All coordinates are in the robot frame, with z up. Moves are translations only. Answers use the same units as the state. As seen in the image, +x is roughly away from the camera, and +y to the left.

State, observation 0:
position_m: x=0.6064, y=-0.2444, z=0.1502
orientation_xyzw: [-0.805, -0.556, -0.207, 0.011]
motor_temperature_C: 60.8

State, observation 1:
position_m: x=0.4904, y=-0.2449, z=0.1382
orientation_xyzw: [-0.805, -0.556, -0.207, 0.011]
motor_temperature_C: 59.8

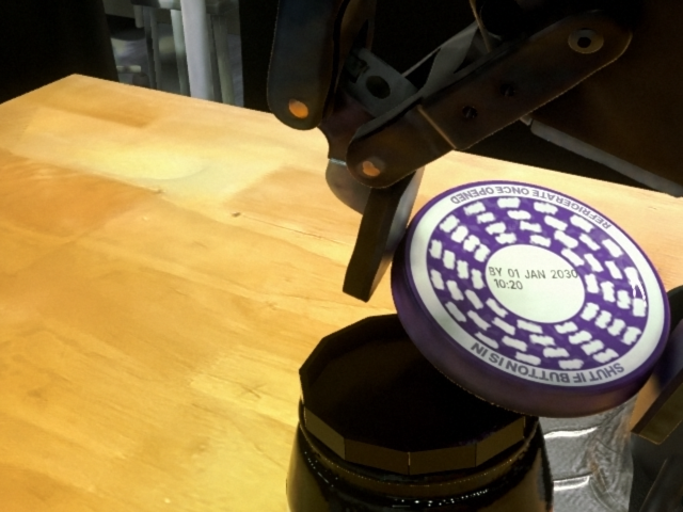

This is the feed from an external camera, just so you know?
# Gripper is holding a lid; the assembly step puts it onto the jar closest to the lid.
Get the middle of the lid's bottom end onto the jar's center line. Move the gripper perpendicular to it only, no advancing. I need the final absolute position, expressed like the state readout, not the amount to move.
x=0.4908, y=-0.2187, z=0.1382
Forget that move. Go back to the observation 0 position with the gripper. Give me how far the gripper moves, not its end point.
x=0.1160, y=0.0005, z=0.0120
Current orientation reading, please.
[-0.805, -0.556, -0.207, 0.011]
